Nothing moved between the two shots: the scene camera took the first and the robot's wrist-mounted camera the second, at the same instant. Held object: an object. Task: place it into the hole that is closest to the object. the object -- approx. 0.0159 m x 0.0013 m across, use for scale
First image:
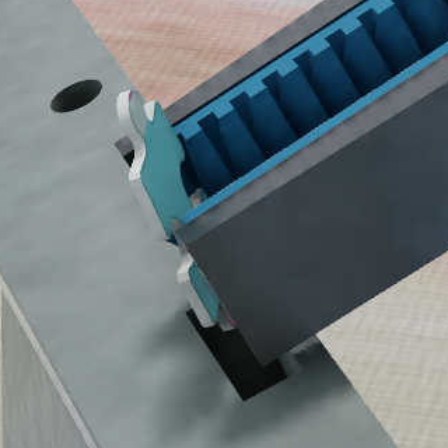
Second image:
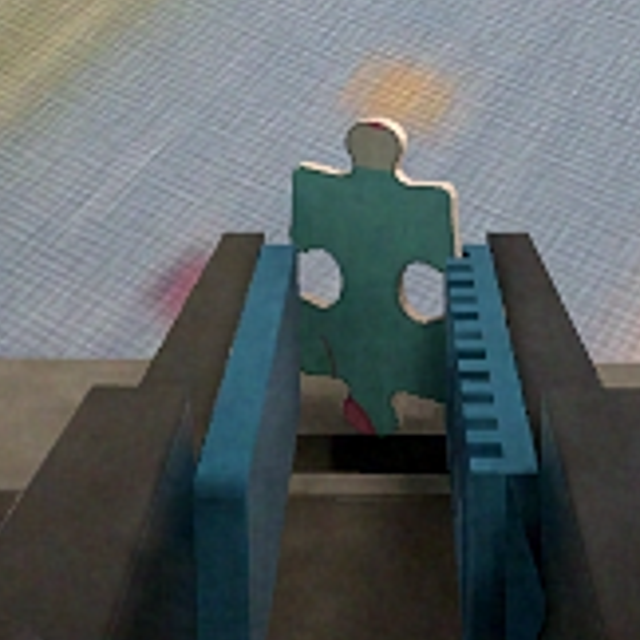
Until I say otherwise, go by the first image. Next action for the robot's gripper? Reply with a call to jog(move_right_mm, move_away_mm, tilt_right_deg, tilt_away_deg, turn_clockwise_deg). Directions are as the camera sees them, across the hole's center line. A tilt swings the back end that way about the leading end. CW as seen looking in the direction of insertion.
jog(-0.1, -0.4, 0, 0, -24)

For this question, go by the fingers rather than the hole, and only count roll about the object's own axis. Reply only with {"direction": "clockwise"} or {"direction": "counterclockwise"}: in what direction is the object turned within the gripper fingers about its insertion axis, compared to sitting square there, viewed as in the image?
{"direction": "clockwise"}
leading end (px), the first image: (234, 322)
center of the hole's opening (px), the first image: (242, 340)
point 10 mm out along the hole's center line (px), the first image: (206, 265)
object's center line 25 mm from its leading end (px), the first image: (139, 132)
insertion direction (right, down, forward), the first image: [0.35, 0.79, 0.50]
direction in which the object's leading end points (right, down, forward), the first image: [0.36, 0.79, 0.50]
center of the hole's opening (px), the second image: (369, 453)
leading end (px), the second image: (373, 432)
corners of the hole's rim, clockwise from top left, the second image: (252, 432), (488, 435), (492, 475), (245, 472)
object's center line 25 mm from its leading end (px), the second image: (372, 167)
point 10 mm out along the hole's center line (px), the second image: (368, 351)
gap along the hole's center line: 2.1 mm
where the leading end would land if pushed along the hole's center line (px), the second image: (373, 453)
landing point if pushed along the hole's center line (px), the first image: (242, 338)

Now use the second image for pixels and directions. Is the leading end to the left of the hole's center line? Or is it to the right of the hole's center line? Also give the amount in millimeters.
right, 0.4 mm
